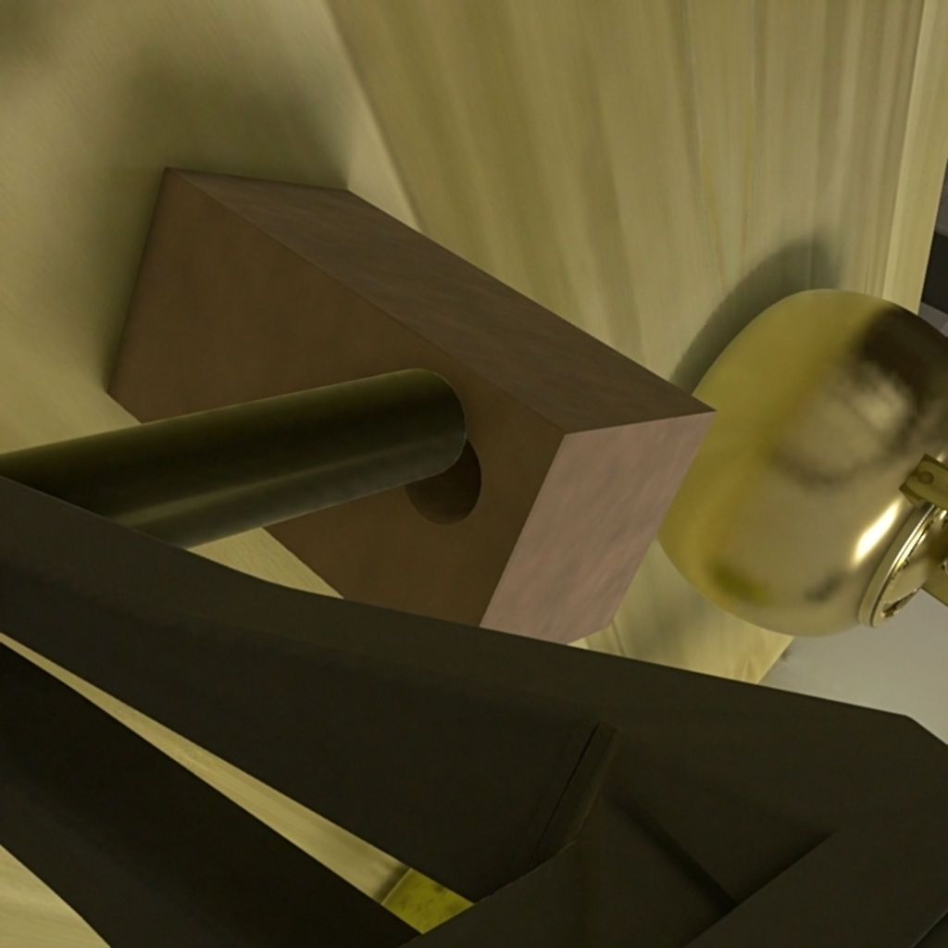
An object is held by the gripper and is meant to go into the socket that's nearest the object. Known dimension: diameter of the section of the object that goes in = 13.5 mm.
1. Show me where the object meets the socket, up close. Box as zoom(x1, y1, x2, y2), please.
zoom(80, 130, 640, 690)
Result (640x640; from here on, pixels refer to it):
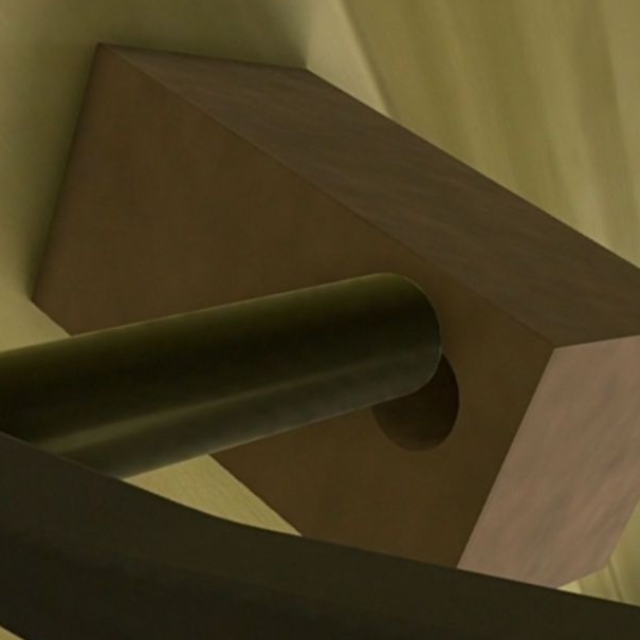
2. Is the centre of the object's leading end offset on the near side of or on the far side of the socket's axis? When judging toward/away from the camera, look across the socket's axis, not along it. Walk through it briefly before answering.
Leading end at x=395, y=333, socket at x=412, y=394
Gap along the axis ≈ 12.9 mm
Pushed straight in, it lands at x=465, y=325
Its miss has a component of 61.9 px to the near side
Scale that way ≈ 6.56 px/mm
Offset = 61.9 / 6.56 = 9.4 mm
Final answer: near side
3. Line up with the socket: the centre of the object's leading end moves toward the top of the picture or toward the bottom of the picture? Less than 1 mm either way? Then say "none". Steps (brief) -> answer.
Leading end at x=395, y=333, socket at x=412, y=394
Gap along the axis ≈ 12.9 mm
Pushed straight in, it lands at x=465, y=325
Its miss has a component of 60.4 px toward the top of the picture
Scale that way ≈ 8.35 px/mm
Offset = 60.4 / 8.35 = 7.2 mm
Final answer: down
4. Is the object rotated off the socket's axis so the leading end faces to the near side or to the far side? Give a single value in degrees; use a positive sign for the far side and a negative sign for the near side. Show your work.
If it were straight, the object would be seen about 40° from end-on
It's seen about 39° from end-on
Its tail end leans 40 - 39 = 1° to the near side, so its leading end points to the far side
Final answer: 1
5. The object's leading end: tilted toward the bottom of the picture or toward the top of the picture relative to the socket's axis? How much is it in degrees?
up, 6°
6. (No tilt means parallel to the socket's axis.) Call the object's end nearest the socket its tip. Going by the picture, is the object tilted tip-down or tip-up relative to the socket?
tip-up
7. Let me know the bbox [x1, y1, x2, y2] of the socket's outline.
[369, 336, 459, 452]
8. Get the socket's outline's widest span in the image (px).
117 px
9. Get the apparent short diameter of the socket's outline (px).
89 px
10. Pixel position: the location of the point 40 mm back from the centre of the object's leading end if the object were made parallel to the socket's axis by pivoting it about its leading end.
x=94, y=368
